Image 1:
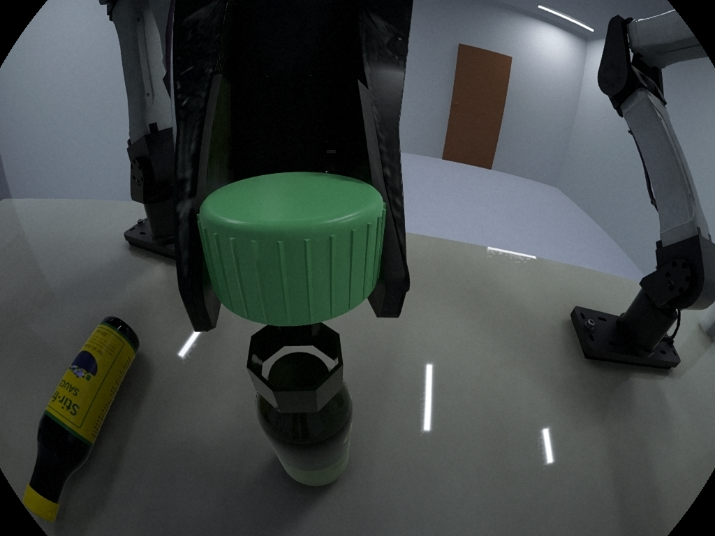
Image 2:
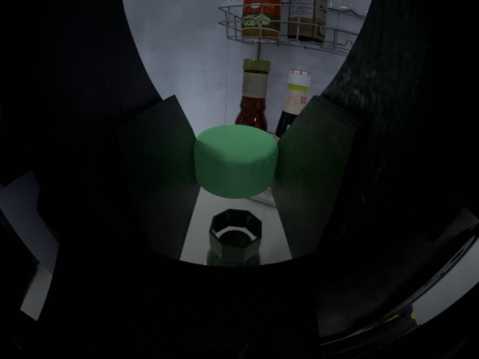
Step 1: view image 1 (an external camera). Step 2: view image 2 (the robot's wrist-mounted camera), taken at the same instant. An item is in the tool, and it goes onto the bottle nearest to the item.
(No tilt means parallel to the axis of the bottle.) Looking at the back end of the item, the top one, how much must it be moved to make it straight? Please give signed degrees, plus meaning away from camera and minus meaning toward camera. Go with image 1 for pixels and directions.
-4°
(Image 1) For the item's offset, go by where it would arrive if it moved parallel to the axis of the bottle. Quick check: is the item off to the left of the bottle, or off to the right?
It's off to the right.
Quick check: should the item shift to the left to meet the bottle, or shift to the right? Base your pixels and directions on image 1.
It should shift to the left.
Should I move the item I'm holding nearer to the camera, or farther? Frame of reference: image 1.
I should move it farther.
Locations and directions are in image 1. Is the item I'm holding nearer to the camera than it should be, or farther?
It's nearer than it should be.
